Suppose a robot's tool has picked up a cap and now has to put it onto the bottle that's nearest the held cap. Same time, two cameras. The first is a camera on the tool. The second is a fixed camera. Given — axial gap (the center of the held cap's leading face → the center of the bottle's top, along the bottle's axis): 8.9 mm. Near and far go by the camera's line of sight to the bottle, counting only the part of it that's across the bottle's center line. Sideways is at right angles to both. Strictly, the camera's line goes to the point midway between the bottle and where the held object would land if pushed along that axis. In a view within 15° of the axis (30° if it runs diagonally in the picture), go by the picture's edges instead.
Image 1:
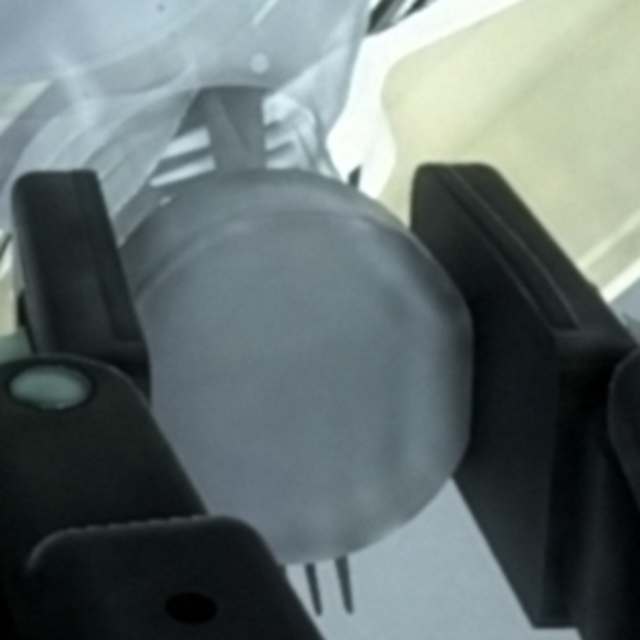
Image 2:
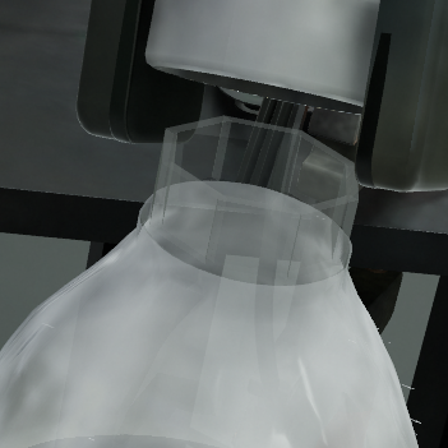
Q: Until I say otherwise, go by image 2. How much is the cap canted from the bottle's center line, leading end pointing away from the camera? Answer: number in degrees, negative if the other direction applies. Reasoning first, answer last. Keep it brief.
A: If it were straight, the cap would be seen about 67° from end-on
It's seen about 93° from end-on
Its back end leans 93 - 67 = 26° further from the camera, so its leading end points nearer to the camera
So: -26
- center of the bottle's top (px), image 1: [233, 260]
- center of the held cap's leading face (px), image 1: [264, 336]
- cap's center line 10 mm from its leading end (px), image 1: [289, 382]
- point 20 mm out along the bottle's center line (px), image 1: [316, 435]
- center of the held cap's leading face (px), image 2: [272, 92]
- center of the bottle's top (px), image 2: [261, 163]
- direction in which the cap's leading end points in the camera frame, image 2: [-0.20, 0.98, 0.06]
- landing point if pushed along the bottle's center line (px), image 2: [257, 162]
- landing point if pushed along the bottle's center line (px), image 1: [229, 262]
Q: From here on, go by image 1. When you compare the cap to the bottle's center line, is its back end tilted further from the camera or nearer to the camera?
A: nearer
